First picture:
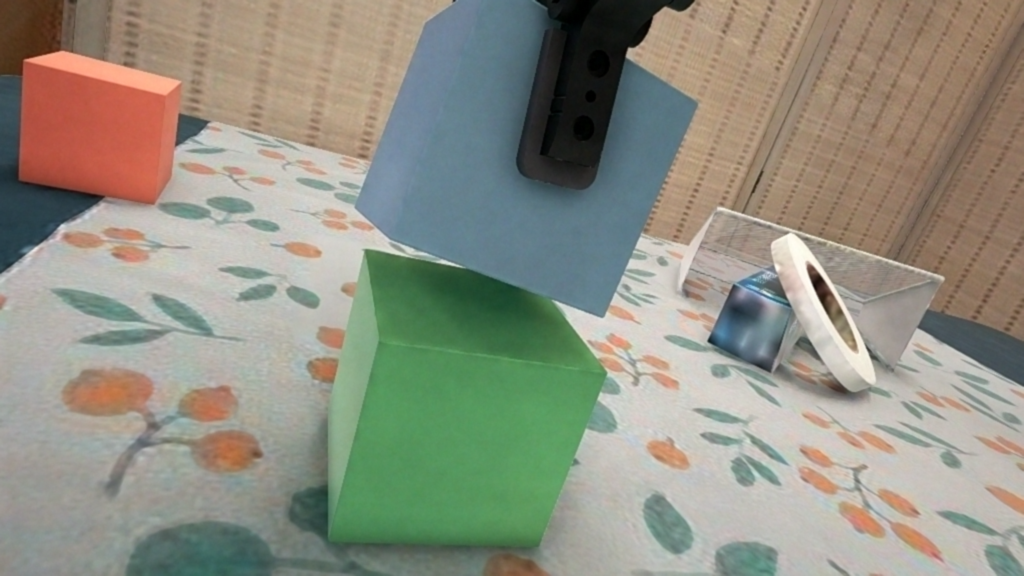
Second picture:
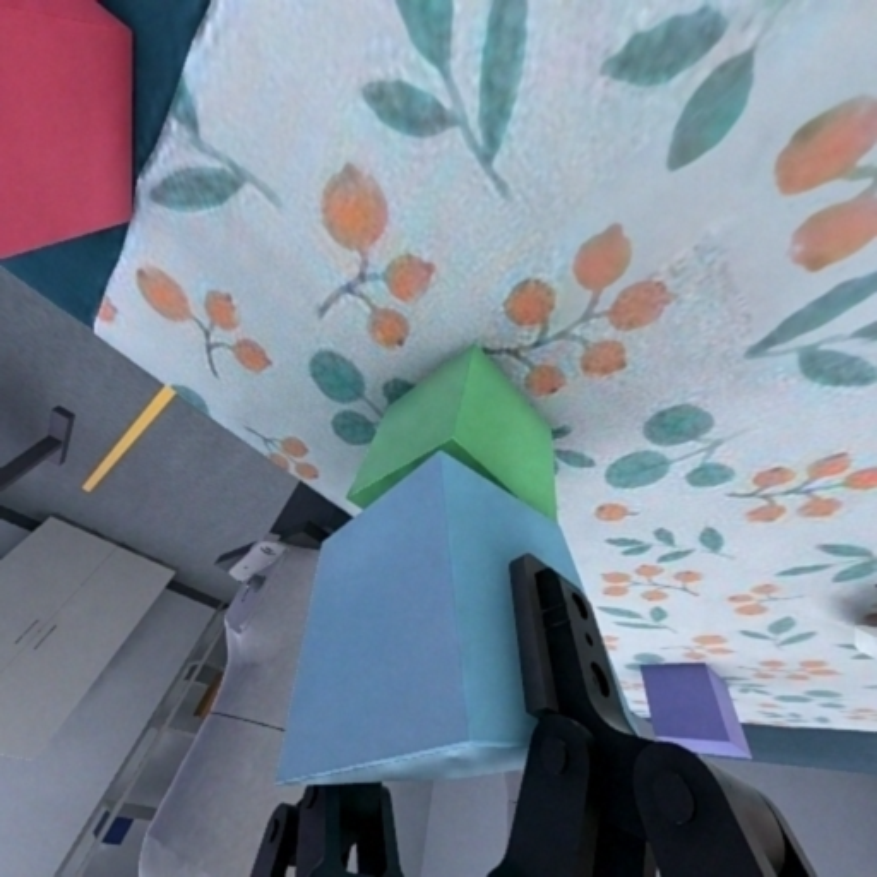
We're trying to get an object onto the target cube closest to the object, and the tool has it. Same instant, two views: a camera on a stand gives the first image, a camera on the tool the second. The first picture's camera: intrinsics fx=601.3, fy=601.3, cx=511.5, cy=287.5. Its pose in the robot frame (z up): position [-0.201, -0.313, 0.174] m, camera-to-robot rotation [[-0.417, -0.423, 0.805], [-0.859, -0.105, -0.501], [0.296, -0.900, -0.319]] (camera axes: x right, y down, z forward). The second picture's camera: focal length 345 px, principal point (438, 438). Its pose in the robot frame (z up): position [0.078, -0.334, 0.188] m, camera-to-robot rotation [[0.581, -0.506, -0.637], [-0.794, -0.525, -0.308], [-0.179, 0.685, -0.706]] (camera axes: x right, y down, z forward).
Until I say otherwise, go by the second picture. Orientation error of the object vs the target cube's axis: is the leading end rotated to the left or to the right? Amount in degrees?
14° left
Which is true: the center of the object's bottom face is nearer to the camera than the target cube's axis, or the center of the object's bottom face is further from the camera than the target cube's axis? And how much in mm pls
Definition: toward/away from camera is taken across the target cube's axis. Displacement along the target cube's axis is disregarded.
7.3 mm nearer
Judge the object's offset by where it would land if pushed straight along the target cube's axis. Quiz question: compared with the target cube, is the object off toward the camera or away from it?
Toward it
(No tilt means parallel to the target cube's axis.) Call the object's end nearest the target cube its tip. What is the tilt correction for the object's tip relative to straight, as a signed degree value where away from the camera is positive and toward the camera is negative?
-2°
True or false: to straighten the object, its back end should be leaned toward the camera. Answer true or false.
false
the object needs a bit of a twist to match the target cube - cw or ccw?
cw
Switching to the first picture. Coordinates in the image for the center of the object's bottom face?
(468, 259)
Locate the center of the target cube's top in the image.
(476, 304)
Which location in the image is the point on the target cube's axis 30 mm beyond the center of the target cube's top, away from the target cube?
(502, 220)
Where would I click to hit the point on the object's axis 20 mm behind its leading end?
(491, 202)
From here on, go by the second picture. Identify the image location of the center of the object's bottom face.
(442, 533)
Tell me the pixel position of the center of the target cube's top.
(448, 516)
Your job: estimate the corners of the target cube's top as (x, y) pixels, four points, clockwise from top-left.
(343, 498), (452, 436), (561, 535), (445, 566)
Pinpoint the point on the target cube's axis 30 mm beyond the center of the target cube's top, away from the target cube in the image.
(435, 581)
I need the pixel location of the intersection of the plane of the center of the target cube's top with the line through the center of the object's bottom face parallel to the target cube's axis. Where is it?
(448, 506)
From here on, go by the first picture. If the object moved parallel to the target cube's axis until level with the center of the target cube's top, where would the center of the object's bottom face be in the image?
(458, 295)
